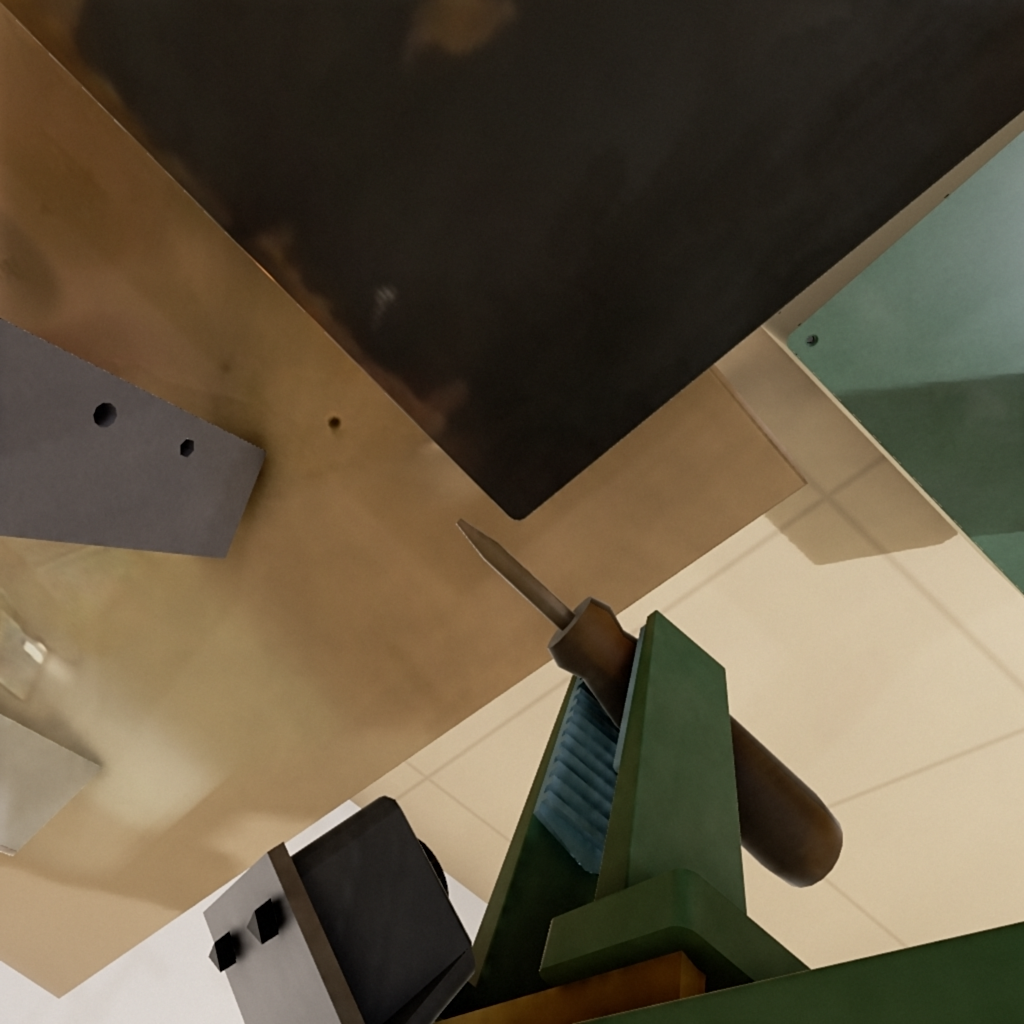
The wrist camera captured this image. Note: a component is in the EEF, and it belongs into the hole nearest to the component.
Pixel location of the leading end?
[458, 520]
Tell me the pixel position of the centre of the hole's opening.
[105, 415]
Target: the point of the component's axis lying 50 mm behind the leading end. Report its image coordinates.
[596, 648]
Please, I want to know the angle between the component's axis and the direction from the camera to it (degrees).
83°
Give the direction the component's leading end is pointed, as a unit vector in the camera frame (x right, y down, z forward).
[-0.74, -0.67, 0.06]
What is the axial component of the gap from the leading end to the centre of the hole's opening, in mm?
102 mm
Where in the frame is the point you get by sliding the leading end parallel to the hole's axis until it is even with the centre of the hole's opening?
[128, 415]
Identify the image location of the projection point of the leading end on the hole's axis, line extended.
[451, 525]
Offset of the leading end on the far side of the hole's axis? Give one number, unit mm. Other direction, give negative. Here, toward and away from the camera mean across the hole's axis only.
7
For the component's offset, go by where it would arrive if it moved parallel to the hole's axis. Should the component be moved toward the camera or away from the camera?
toward the camera
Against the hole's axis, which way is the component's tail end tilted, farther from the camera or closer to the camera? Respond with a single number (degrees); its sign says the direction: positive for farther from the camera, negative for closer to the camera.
3
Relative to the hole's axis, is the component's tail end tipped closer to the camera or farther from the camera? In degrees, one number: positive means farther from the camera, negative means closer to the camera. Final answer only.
3
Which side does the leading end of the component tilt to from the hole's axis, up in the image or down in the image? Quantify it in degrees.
up, 25°
